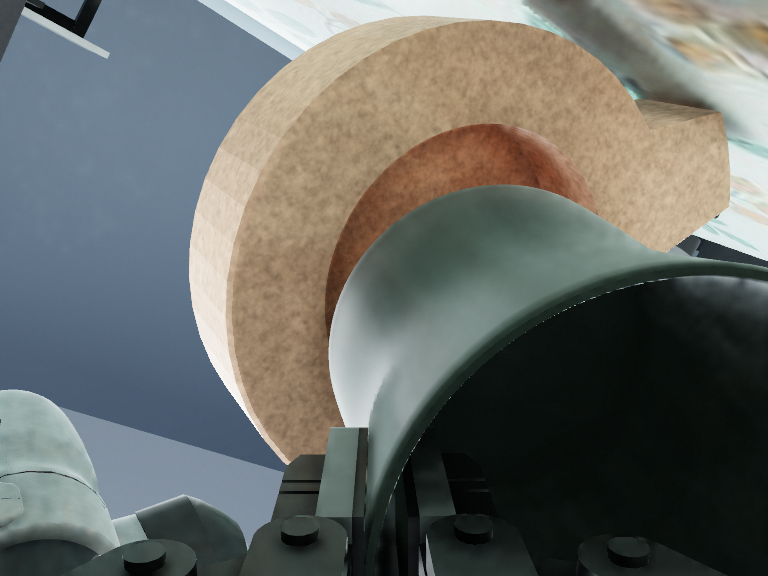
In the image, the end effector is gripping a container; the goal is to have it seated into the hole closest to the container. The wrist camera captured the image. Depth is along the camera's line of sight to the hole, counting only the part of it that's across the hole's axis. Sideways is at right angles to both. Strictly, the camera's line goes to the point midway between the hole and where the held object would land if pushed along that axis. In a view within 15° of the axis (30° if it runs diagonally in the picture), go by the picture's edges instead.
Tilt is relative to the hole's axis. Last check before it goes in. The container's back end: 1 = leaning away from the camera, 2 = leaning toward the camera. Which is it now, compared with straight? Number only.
2

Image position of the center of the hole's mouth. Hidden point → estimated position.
(473, 286)

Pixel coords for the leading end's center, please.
(490, 344)

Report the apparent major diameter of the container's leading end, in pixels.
324

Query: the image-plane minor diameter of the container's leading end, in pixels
294

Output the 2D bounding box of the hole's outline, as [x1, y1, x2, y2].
[324, 124, 601, 432]

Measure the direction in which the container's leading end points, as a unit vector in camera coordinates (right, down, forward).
[-0.15, -0.27, 0.95]

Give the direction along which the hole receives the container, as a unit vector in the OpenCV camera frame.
[-0.44, -0.30, 0.84]

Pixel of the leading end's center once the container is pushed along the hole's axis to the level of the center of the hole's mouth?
(461, 326)

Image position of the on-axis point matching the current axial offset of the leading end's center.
(503, 302)
